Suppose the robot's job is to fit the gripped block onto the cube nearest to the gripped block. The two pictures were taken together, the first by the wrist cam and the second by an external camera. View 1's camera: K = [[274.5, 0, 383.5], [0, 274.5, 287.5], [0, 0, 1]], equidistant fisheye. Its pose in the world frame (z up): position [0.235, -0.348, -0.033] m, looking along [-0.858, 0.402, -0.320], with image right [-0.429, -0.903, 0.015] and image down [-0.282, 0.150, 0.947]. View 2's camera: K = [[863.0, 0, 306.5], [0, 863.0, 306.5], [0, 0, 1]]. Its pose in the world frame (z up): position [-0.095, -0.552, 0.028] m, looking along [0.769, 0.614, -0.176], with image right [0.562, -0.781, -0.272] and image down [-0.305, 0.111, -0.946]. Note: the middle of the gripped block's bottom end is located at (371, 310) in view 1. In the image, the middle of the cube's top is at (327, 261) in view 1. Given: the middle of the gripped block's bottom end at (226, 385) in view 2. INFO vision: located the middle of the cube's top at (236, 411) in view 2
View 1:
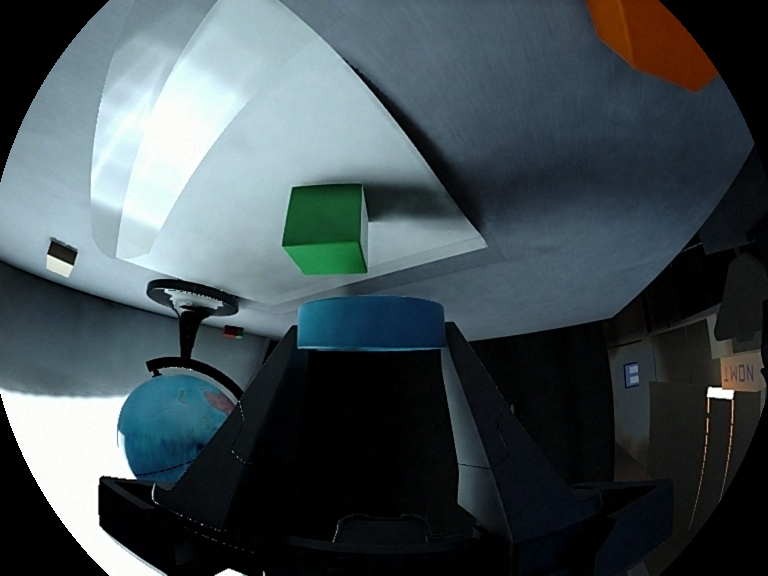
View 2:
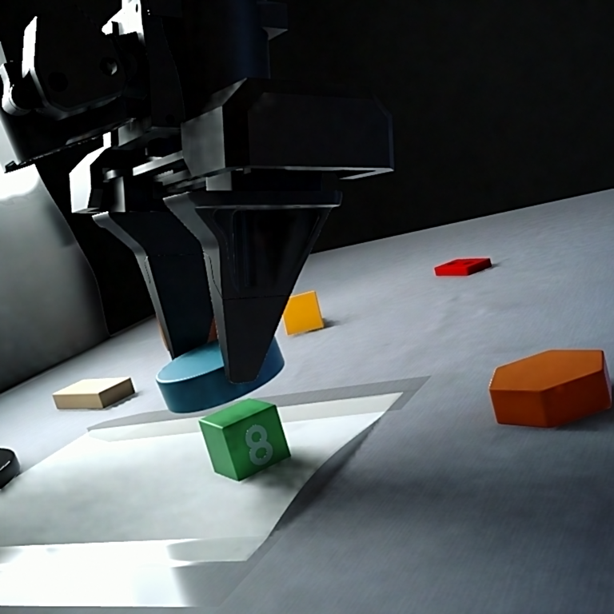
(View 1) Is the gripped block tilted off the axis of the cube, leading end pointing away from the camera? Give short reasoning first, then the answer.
If it were straight, the gripped block would be seen about 76° from end-on
It's seen about 81° from end-on
Its back end leans 81 - 76 = 5° away from the camera, so its leading end points toward the camera
Final answer: No
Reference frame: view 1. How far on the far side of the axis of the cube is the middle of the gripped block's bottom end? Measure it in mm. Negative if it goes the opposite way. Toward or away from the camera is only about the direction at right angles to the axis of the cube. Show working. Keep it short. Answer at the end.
View 1: leading end at (371, 310), cube at (327, 261)
View 2: leading end at (226, 385), cube at (236, 411)
Let g be the gap along the axis, d the offset away from view 1's camera, and s the offset to the right in view 1
s ≈ 16.1 mm
In view 1 it looks 16.2 mm out along the axis: 0.91 g + 0.4 d - 0.04 s = 16.2
In view 2 it looks -0.4 mm across the axis (right is positive): -0.98 d + 0.21 s = -0.4
Solving: g = 16.8 mm, d = 3.9 mm
Final answer: +3.9
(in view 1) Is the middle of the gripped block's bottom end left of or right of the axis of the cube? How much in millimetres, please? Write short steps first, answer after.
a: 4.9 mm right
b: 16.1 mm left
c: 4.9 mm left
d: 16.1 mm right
Leading end at (371, 310), cube at (327, 261)
Gap along the axis ≈ 16.6 mm
Pushed straight on, it lands at (371, 267)
Its miss has a component of 43.6 px right
Scale that way ≈ 2.71 px/mm
Offset = 43.6 / 2.71 = 16.1 mm
Final answer: d
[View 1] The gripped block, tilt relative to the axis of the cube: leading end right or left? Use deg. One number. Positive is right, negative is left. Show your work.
Leading end at (371, 310)
10 mm back along its center line: (371, 338)
If it were straight, that would be at (371, 337)
The difference has a component of 0.3 px right
At about 2.84 px/mm, that's 0.3 / 2.84 = 0.1 mm
Its back end leans asin(0.1 / 10) = 1° that way, so its leading end points left
Final answer: -1
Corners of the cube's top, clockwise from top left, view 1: (279, 247), (360, 242), (368, 274), (303, 276)
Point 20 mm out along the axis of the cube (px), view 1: (324, 315)
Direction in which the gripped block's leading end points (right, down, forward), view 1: [-0.01, -0.97, 0.24]
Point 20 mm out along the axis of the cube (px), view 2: (222, 369)
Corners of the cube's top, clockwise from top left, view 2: (196, 419), (249, 396), (277, 403), (221, 428)
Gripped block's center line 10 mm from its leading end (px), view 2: (218, 363)
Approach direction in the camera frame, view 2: [0.27, 0.95, 0.18]
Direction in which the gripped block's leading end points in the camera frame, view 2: [0.34, 0.92, 0.21]
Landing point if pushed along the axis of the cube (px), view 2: (238, 422)
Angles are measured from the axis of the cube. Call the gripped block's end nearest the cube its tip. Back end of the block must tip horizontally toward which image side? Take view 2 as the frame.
Right
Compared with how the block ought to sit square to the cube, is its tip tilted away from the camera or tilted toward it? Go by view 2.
Away from the camera
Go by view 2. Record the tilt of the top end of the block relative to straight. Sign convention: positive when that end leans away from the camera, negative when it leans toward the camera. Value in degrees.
-2°
